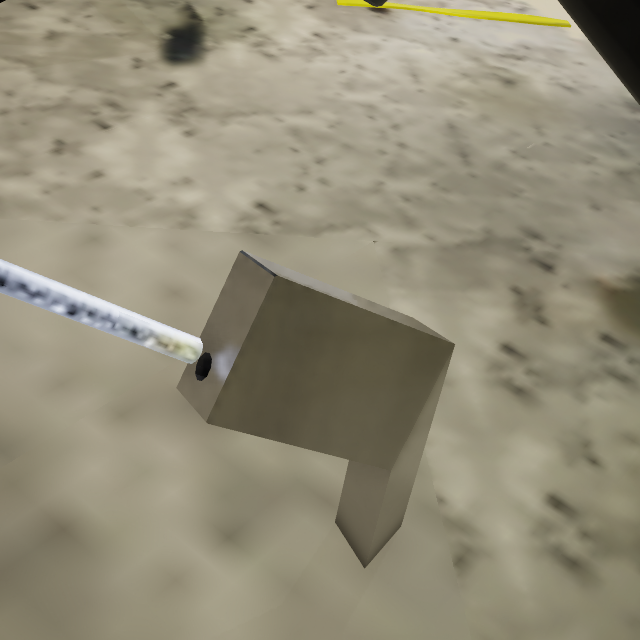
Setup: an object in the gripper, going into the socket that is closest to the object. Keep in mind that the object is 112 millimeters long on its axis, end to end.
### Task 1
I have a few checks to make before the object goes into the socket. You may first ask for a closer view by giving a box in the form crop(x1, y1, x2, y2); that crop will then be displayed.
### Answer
crop(50, 240, 270, 460)
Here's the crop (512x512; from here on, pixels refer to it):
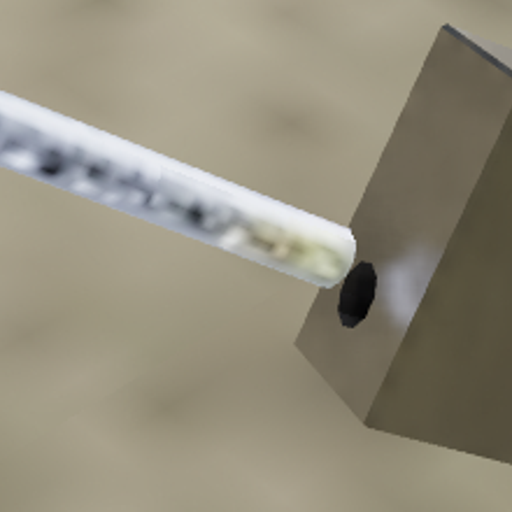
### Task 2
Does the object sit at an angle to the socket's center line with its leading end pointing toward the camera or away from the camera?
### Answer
Away
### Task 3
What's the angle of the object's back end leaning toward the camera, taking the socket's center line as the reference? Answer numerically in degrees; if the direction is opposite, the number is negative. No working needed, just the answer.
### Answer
+2
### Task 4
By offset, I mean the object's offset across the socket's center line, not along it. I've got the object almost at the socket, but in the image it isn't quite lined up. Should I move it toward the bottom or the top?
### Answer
bottom
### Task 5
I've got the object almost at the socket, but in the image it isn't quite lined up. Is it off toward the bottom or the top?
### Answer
top
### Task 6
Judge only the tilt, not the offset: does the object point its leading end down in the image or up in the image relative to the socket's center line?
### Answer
Down
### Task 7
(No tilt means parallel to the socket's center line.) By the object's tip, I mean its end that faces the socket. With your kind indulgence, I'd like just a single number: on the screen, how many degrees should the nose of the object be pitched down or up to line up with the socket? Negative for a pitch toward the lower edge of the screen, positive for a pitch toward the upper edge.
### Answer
+3°
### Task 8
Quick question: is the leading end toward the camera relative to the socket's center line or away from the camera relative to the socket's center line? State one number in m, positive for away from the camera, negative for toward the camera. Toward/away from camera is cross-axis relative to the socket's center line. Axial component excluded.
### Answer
-0.003
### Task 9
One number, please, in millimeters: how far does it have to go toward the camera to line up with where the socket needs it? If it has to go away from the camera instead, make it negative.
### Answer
-3 mm
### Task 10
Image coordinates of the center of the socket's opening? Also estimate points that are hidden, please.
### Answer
(357, 294)
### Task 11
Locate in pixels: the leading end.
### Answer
(339, 259)
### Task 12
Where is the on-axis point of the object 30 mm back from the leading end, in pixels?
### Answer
(72, 156)
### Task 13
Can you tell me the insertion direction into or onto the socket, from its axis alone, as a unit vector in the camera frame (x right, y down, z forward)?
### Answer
[0.76, 0.28, 0.58]
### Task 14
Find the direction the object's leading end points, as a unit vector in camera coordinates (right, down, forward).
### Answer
[0.73, 0.33, 0.60]
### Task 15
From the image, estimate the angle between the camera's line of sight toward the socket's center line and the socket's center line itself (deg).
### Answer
60°
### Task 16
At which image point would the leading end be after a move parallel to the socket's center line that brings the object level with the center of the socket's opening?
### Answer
(380, 272)
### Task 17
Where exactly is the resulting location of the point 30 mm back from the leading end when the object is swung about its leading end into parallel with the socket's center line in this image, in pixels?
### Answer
(61, 174)
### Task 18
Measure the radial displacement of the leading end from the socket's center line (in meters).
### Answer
0.004 m
